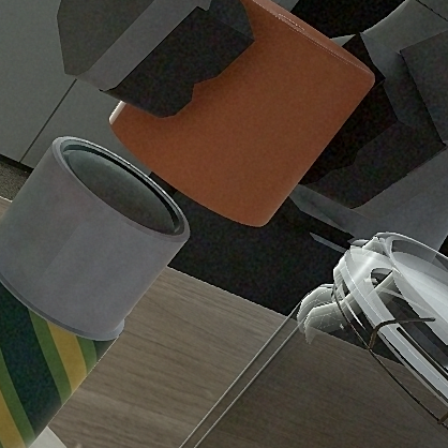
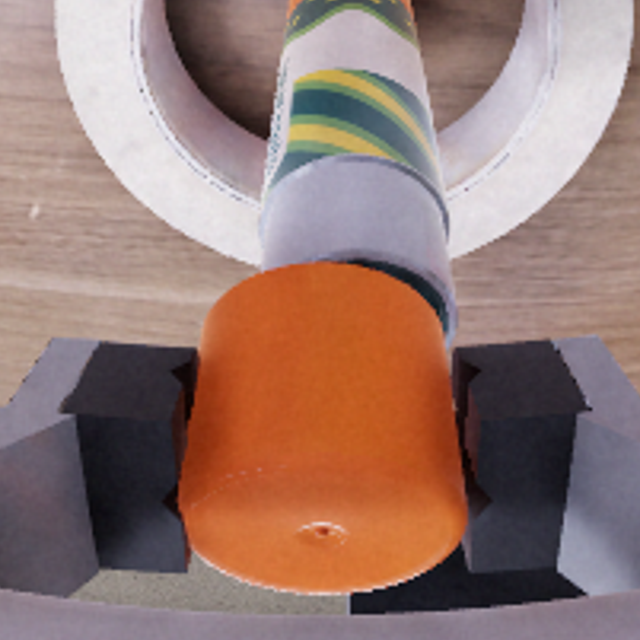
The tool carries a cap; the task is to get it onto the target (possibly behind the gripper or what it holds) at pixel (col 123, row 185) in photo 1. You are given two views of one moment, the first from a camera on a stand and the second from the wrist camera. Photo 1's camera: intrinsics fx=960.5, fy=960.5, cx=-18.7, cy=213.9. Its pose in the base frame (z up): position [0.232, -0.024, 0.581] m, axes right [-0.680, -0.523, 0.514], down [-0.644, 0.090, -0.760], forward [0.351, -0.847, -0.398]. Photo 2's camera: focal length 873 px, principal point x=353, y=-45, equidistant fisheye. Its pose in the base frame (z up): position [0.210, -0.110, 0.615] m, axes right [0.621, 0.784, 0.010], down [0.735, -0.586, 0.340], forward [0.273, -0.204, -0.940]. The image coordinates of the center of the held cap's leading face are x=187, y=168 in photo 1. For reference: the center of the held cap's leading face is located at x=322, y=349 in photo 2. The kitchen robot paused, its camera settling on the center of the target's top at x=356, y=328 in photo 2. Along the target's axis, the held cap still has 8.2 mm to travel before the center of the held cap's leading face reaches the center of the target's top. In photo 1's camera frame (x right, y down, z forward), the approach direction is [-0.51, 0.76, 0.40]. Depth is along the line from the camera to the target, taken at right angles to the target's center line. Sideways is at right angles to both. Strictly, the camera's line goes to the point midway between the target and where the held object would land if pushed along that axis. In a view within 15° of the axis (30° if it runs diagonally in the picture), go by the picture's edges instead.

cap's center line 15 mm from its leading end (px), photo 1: x=251, y=80
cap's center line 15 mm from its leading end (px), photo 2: x=321, y=458
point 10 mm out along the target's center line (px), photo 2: x=357, y=389
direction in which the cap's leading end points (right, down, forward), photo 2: [-0.02, -0.37, 0.93]
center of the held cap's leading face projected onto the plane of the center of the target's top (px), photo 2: x=323, y=300
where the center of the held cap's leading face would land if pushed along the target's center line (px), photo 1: x=154, y=212
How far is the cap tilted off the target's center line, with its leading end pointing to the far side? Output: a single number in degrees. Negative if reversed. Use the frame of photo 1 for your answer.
-1
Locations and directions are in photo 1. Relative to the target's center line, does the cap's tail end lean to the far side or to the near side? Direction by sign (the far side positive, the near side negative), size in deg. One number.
1
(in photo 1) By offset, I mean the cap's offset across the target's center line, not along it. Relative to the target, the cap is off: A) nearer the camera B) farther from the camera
A
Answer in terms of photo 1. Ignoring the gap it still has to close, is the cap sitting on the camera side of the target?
Yes
